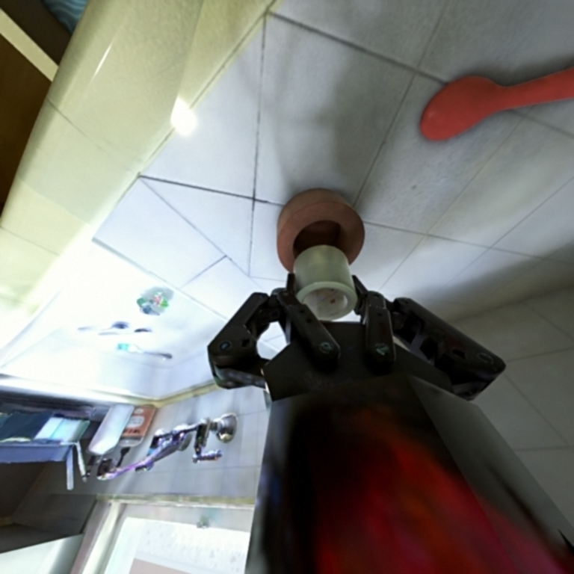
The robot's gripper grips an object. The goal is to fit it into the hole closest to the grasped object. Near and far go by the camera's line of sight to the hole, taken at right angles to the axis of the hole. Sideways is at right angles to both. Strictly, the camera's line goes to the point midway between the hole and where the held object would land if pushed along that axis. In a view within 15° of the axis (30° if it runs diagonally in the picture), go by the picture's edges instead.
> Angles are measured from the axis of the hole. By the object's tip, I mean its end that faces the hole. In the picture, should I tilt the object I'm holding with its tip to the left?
Yes
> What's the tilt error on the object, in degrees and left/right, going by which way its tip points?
6.6° right
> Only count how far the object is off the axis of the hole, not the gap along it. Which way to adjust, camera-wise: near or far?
Near.
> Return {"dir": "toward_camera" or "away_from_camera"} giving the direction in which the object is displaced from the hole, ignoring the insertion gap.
{"dir": "away_from_camera"}
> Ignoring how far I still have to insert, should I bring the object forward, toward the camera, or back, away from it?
I should bring it forward.
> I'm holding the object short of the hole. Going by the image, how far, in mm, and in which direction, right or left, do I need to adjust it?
6.8 mm, right
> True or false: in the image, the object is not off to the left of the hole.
False
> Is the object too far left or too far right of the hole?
left
